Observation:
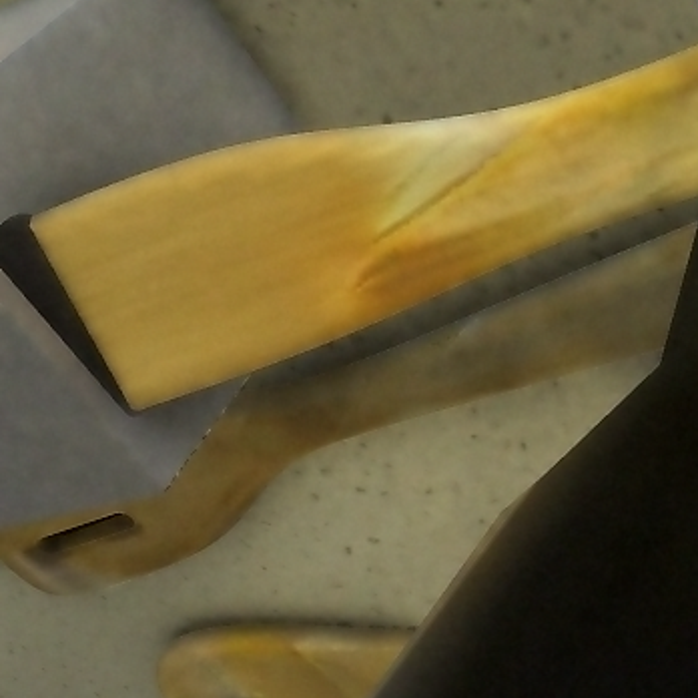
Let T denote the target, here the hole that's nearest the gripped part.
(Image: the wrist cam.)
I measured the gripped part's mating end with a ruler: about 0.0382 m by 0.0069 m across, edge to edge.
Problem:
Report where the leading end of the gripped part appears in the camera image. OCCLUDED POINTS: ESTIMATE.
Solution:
(85, 314)
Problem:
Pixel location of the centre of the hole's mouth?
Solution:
(83, 316)
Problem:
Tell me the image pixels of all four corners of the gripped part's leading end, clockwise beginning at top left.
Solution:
(20, 223), (42, 210), (147, 401), (128, 417)
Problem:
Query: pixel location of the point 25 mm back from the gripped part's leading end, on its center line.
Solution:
(201, 269)
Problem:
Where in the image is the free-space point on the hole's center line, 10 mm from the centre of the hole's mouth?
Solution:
(123, 304)
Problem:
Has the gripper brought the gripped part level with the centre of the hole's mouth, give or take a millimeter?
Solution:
Yes
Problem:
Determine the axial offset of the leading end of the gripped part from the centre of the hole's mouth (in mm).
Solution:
1
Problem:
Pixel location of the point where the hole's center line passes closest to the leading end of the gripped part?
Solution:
(85, 315)
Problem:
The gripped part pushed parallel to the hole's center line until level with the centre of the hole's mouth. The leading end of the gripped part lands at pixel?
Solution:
(82, 315)
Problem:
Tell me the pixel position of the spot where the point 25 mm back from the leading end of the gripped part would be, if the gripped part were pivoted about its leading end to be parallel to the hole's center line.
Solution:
(189, 283)
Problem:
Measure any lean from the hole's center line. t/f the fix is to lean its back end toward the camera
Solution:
true
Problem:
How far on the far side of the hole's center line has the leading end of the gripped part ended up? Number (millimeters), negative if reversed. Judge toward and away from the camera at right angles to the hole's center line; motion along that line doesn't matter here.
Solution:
0
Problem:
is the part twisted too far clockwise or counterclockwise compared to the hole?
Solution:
clockwise
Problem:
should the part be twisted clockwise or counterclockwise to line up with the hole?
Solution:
counterclockwise
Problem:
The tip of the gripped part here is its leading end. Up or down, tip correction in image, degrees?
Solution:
Up 4°
